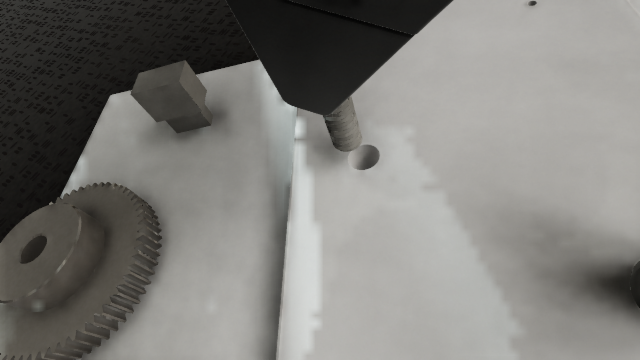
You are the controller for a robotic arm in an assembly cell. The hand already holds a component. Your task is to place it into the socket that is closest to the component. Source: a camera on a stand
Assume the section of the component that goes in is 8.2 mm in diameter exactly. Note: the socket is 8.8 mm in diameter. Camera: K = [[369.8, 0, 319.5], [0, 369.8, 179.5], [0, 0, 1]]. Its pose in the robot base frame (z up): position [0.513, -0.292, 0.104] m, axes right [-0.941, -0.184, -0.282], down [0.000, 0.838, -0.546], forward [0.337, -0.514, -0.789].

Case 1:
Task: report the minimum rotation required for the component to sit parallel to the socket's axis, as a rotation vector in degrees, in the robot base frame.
[-1, 1, 0]
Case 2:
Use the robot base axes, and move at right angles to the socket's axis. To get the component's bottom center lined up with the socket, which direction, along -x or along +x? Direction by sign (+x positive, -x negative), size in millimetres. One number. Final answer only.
-3.2
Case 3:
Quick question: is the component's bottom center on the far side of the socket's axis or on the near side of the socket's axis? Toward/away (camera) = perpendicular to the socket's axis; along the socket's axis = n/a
Far side
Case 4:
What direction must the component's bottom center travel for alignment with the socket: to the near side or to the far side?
Near side
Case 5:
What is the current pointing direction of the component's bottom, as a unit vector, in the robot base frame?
[0.02, 0.02, -1.00]
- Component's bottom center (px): (347, 141)
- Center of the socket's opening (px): (363, 156)
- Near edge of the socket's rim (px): (367, 168)
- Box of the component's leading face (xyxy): [332, 129, 362, 152]
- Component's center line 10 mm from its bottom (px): (339, 115)
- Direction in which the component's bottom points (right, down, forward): [0.26, 0.56, 0.79]
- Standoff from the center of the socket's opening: 7.1 mm
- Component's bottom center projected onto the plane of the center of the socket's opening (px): (353, 156)
